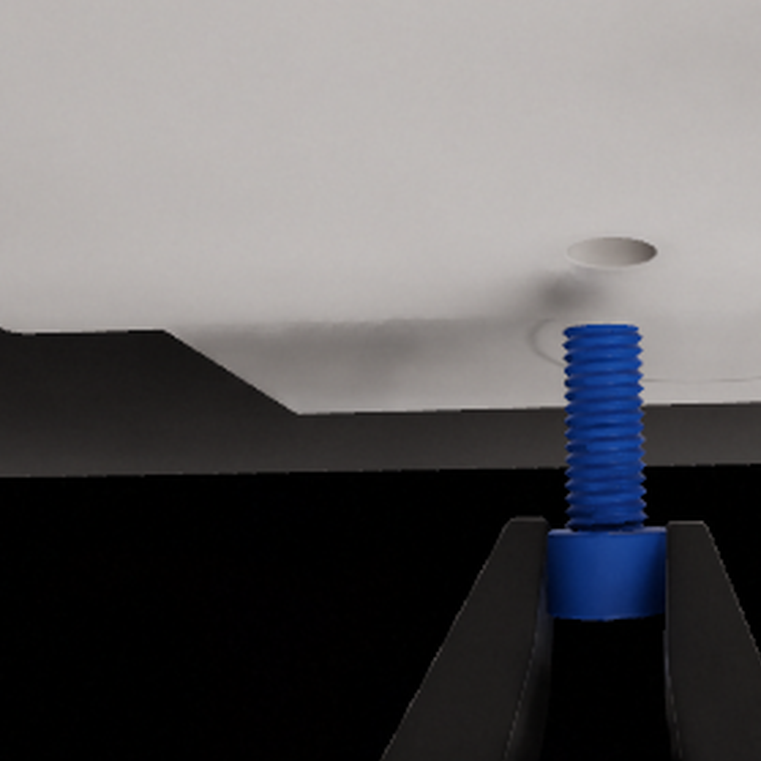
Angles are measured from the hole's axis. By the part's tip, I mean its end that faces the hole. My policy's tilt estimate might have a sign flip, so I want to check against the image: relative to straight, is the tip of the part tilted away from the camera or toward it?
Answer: The tip is tilted toward the camera.

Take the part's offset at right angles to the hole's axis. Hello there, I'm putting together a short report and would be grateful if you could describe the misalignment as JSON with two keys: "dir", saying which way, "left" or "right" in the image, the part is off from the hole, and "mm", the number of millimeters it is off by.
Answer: {"dir": "left", "mm": 0.9}

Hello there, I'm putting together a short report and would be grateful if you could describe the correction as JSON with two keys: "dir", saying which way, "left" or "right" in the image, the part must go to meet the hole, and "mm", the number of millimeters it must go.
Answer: {"dir": "right", "mm": 0.9}

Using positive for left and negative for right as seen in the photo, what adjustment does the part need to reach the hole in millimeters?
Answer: -0.9 mm

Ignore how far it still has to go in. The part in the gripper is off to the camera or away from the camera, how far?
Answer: Away from the camera, 2.9 mm.
